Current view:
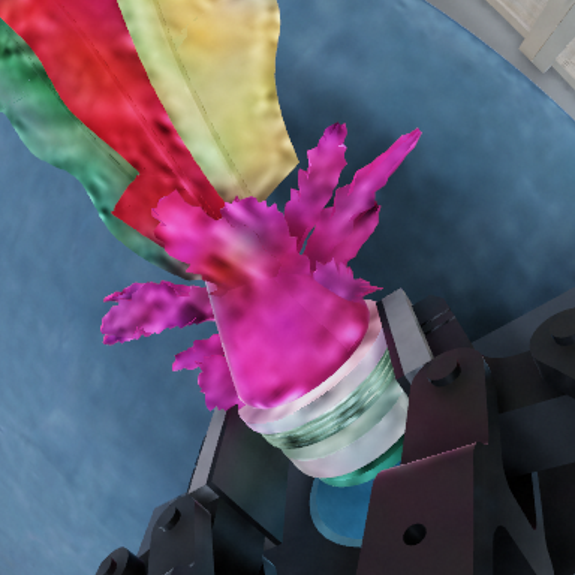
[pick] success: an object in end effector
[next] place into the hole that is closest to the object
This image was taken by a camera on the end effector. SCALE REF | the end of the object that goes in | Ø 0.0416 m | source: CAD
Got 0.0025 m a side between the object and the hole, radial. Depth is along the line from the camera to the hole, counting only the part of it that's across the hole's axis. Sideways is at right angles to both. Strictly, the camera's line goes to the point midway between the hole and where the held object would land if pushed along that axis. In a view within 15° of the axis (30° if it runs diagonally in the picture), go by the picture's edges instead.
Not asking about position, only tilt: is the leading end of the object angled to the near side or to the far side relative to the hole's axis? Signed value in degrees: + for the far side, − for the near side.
1
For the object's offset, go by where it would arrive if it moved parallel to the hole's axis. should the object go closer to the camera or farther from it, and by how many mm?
closer to the camera, 5.3 mm
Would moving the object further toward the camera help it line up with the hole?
Yes
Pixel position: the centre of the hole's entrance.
(390, 461)
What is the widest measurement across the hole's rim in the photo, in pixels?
180 px
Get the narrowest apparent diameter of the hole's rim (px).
110 px
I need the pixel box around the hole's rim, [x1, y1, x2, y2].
[316, 396, 474, 538]
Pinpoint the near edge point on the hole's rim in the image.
(430, 511)
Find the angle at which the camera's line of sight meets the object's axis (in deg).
56°
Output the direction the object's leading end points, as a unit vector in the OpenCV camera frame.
[0.51, 0.72, 0.47]
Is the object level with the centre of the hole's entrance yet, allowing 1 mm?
no
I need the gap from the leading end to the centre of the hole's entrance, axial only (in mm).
7.6 mm
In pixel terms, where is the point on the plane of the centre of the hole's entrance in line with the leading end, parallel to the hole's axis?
(383, 452)
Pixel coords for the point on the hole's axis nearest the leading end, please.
(375, 442)
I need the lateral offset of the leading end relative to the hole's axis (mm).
5.3 mm
